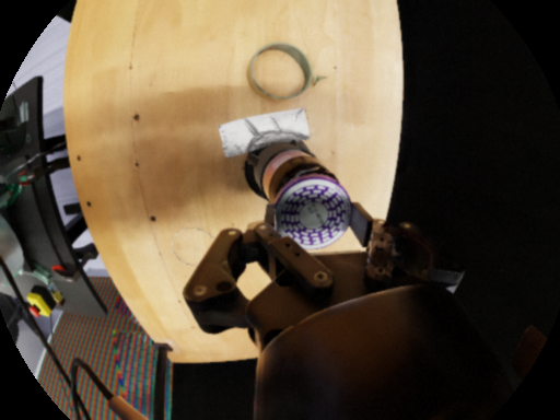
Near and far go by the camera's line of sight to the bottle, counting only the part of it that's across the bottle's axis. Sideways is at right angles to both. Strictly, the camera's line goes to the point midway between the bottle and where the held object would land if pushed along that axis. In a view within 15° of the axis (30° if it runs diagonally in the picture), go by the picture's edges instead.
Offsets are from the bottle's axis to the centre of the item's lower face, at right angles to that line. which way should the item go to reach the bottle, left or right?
right
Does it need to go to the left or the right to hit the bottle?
right
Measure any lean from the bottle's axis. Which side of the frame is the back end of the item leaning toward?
Left
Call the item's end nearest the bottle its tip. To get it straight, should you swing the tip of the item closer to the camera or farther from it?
closer
